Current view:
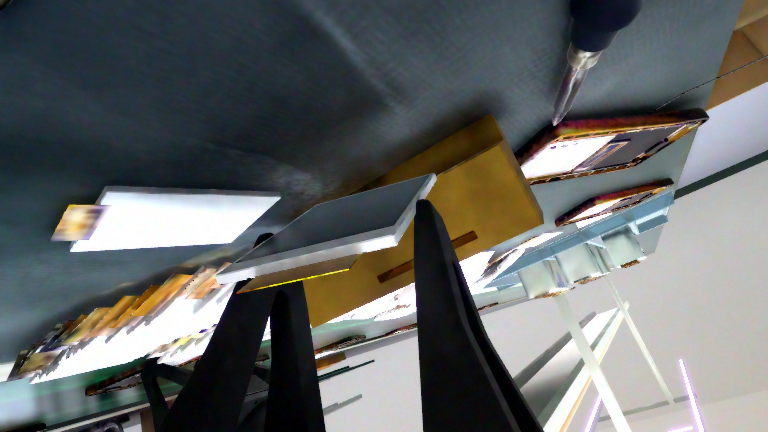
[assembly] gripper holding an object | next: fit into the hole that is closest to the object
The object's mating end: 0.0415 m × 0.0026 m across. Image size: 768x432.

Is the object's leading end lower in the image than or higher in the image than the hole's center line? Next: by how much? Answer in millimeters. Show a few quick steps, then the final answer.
Leading end at [374, 192], hole at [424, 258]
Gap along the axis ≈ 21.8 mm
Pushed straight in, it lands at [394, 182]
Its miss has a component of 73.3 px up in the image
Scale that way ≈ 2.65 px/mm
Offset = 73.3 / 2.65 = 27.7 mm
Answer: higher, 27.7 mm
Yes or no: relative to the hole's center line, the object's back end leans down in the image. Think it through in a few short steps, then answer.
Leading end at [374, 192]
50 mm back along its center line: [317, 249]
If it were straight, that would be at [298, 230]
The difference has a component of 17.8 px down in the image
At about 4.45 px/mm, that's 17.8 / 4.45 = 4.0 mm
Its back end leans asin(4.0 / 50) = 5° that way, so its leading end points up in the image
Answer: yes
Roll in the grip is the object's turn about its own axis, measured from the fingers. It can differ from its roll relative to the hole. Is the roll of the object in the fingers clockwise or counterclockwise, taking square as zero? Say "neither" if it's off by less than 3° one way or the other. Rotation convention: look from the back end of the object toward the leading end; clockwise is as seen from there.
neither
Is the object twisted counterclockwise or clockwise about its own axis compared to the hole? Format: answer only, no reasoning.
clockwise
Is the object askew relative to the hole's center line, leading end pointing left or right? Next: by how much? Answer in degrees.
left, 5°
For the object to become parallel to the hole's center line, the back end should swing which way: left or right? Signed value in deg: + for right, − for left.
-5
